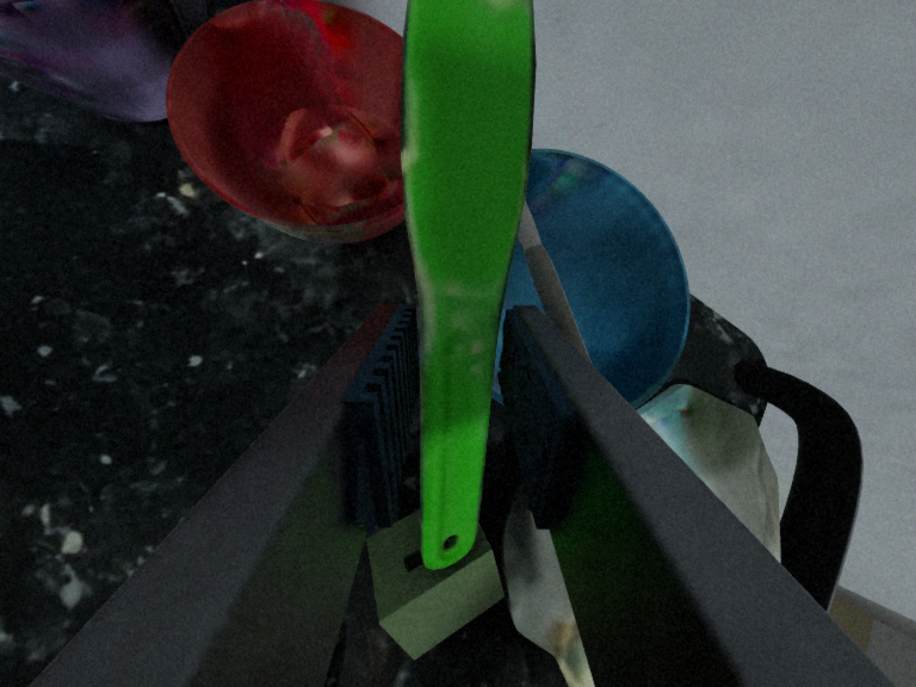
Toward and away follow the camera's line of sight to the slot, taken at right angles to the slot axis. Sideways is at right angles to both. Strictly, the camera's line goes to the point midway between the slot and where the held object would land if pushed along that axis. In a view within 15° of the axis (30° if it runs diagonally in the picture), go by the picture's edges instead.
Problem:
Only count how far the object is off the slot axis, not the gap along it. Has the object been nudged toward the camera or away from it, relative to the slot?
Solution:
Toward it
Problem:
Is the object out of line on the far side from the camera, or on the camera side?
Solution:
On the camera side, 8.2 mm.
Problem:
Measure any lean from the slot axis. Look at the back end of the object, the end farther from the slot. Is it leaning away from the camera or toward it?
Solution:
Away
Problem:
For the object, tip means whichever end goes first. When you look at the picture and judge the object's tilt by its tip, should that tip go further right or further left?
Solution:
The tip should go further right.
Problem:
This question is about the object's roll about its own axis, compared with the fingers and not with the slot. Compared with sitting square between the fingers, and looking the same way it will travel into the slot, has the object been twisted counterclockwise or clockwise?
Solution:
counterclockwise
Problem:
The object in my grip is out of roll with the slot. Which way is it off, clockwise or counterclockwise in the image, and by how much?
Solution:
Counterclockwise, by 3.3°.
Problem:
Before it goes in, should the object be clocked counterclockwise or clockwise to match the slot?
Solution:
clockwise
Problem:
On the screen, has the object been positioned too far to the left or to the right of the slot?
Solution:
It has been positioned too far to the right.
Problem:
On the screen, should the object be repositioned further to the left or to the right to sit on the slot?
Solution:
It should be repositioned further to the left.
